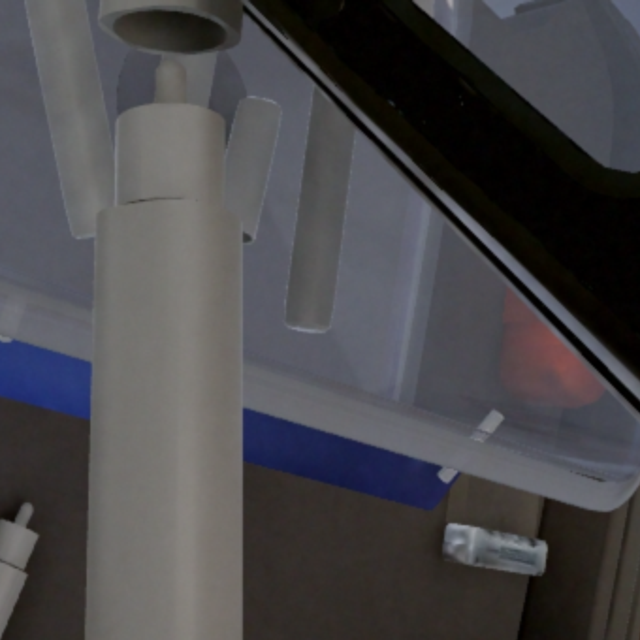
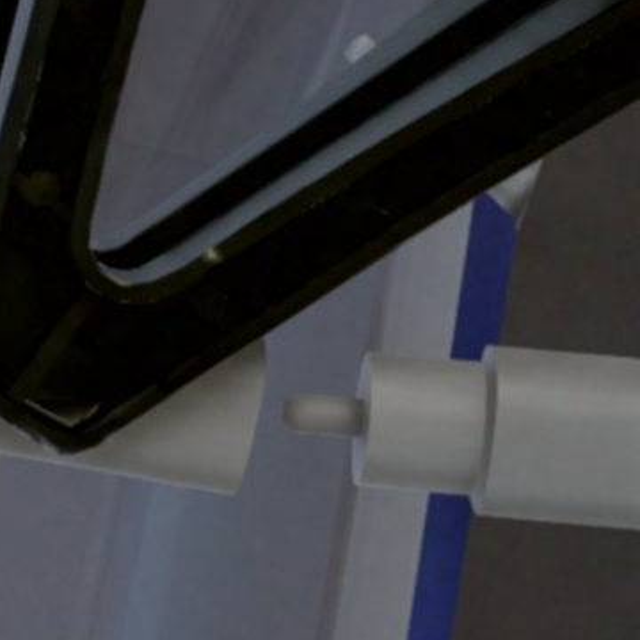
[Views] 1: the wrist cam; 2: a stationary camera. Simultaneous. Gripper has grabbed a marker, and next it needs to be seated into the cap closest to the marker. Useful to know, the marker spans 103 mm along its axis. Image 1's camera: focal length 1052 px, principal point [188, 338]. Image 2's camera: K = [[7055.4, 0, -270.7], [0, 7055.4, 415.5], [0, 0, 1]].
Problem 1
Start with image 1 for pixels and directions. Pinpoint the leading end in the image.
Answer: [171, 61]
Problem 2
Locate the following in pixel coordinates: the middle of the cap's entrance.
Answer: [170, 32]
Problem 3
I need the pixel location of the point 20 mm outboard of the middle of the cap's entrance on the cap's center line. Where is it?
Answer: [153, 238]
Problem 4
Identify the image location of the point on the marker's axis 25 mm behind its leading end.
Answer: [168, 318]
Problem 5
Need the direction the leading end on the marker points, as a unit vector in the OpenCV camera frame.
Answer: [0.01, -0.99, 0.16]
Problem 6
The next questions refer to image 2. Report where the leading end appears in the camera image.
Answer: [281, 411]
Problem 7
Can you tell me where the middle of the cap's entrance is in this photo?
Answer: [243, 410]
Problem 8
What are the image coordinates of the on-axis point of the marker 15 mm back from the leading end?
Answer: [474, 429]
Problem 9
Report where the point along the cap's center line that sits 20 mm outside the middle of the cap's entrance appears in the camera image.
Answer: [494, 455]
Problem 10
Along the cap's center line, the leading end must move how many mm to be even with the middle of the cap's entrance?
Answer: 2.9 mm
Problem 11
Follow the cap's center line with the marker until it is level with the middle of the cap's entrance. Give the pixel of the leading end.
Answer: [245, 405]
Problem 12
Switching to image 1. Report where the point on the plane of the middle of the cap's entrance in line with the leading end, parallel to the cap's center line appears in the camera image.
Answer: [173, 31]
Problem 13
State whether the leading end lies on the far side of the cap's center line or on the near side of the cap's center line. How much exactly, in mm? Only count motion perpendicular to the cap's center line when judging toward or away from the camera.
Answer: Near side, 0.3 mm
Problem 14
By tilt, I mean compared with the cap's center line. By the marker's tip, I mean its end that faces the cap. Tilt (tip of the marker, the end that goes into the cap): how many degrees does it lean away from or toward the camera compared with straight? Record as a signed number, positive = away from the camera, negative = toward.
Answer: 6°
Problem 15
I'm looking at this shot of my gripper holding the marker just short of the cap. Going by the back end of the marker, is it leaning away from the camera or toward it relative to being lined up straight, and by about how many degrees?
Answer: Toward the camera, 6°
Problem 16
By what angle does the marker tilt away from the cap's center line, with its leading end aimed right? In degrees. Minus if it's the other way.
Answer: -4
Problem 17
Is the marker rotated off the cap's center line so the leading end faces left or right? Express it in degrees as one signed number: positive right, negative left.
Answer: -4
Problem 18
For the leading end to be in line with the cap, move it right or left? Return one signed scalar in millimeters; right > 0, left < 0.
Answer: -0.3
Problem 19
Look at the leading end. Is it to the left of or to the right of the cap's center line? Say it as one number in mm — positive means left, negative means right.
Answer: -0.3
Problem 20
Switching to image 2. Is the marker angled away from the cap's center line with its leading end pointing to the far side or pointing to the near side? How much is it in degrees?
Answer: Far side, 5 degrees
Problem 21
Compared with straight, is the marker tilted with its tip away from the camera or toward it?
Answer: It's tilted with its tip away from the camera.
